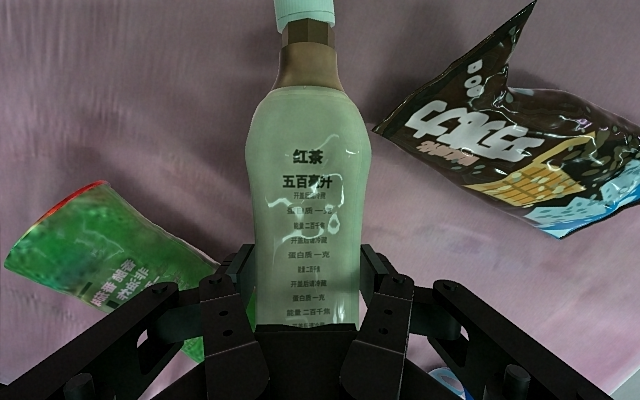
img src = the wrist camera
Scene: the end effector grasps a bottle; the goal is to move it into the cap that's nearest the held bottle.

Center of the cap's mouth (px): [306, 28]
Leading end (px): [308, 32]
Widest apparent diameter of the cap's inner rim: 50 px
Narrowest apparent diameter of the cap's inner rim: 11 px
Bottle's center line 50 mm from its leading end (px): [307, 136]
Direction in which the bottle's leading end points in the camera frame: [0.01, -0.99, -0.11]

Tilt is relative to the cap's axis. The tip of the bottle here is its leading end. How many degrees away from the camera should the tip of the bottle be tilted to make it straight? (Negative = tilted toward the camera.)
-16°

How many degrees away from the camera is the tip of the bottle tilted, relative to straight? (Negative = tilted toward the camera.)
16°

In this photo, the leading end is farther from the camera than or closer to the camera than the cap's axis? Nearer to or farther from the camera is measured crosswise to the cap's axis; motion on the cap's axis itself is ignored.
Closer

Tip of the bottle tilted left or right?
Right

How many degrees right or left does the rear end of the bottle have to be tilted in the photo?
7° right.
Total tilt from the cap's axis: 17°
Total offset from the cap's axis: 16.7 mm
